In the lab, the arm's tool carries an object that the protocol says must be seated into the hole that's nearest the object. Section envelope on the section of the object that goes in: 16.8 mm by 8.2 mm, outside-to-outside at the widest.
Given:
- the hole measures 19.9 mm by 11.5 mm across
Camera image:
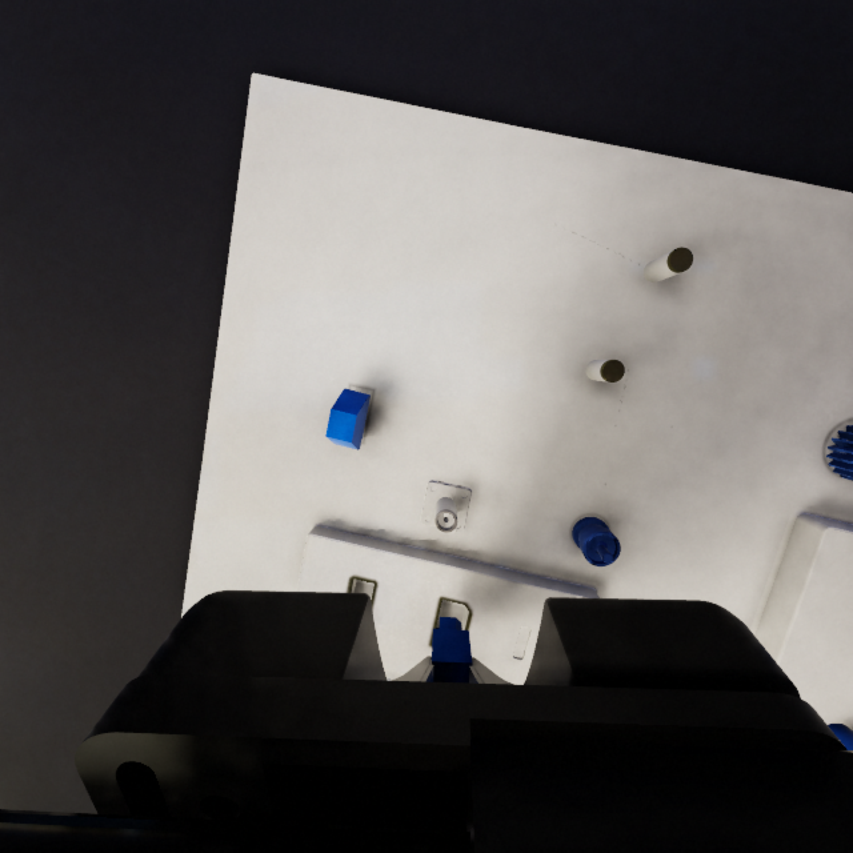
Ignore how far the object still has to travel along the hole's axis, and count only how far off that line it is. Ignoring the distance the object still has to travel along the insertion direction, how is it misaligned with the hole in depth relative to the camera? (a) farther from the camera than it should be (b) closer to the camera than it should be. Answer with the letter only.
b
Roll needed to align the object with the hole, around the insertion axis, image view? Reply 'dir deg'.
cw 11
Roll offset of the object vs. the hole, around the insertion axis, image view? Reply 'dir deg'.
ccw 11
